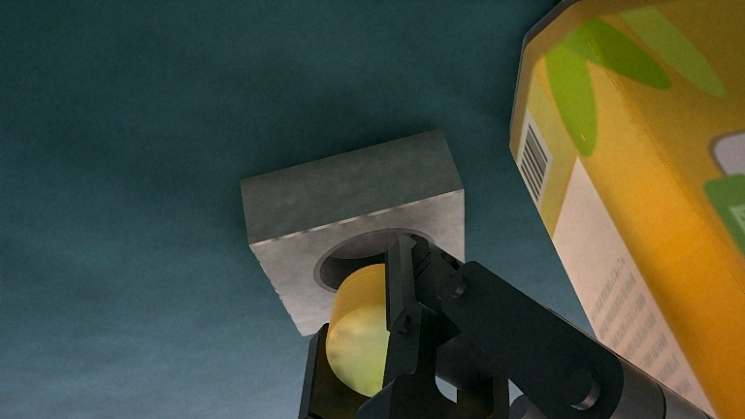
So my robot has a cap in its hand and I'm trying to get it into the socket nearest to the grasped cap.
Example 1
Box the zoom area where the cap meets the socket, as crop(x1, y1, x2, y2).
crop(270, 140, 510, 380)
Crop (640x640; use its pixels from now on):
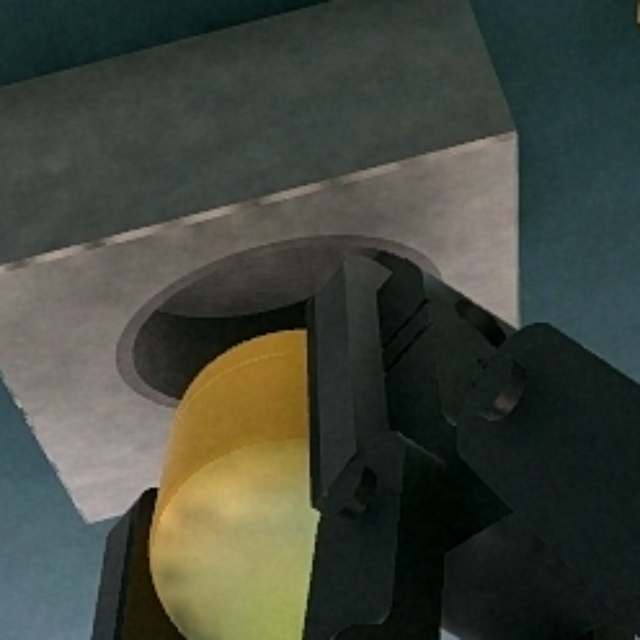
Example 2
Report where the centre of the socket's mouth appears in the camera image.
(282, 330)
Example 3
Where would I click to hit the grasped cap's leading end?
(315, 455)
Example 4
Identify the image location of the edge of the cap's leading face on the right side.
(459, 433)
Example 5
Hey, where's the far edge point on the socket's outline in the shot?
(299, 395)
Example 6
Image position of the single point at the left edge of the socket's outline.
(134, 368)
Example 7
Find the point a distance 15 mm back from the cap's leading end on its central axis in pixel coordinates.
(305, 536)
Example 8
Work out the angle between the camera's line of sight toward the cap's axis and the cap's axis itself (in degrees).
33°
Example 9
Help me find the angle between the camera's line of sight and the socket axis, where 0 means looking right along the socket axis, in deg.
62°
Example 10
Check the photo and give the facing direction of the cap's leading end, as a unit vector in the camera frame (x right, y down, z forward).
[0.09, -0.41, 0.91]
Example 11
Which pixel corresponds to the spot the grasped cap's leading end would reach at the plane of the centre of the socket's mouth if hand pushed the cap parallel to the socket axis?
(281, 327)
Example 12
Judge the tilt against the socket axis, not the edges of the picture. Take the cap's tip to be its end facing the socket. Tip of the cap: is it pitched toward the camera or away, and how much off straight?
Away, 34°
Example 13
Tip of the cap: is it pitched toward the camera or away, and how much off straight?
Away, 34°
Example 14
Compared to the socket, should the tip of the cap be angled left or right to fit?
Left.
